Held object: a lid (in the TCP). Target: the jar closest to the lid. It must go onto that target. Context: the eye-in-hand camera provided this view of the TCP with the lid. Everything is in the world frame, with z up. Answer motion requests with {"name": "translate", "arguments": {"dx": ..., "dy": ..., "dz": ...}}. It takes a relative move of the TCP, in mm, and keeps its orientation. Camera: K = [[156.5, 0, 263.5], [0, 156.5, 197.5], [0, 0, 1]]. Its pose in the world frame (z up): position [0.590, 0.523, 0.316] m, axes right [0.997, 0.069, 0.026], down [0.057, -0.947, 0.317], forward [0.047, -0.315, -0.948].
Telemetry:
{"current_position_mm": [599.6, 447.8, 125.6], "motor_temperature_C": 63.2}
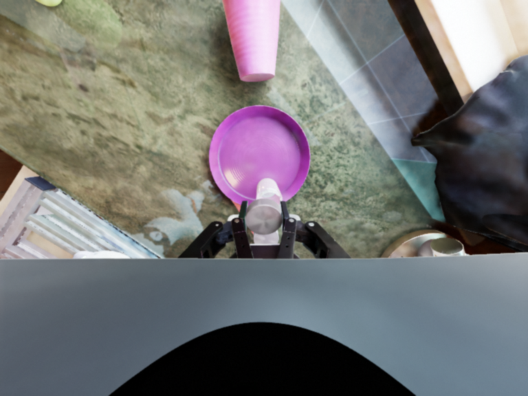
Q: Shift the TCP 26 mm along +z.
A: {"name": "translate", "arguments": {"dx": 0.0, "dy": 0.0, "dz": 26.0}}
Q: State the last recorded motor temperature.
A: 63.2 C
